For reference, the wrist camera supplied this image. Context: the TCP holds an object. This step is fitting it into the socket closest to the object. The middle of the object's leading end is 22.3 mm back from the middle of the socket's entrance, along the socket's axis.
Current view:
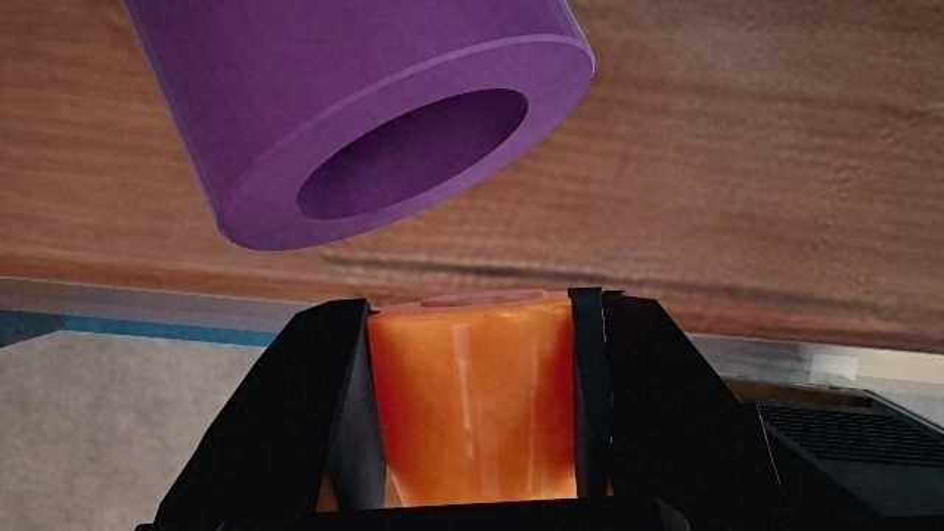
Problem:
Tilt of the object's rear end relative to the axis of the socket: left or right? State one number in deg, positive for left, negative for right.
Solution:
21
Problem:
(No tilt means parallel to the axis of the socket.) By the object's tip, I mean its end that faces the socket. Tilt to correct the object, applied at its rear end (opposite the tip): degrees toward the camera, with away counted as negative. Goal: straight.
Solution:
11°
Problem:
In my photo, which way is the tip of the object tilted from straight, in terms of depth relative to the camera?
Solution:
Toward the camera
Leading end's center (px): (476, 294)
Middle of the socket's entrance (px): (414, 159)
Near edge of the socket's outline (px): (395, 117)
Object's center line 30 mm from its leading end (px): (493, 500)
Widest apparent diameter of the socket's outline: 254 px
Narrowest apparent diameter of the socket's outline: 80 px
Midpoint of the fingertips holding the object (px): (479, 351)
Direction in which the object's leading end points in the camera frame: [-0.08, -1.00, -0.01]
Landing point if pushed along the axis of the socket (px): (412, 160)
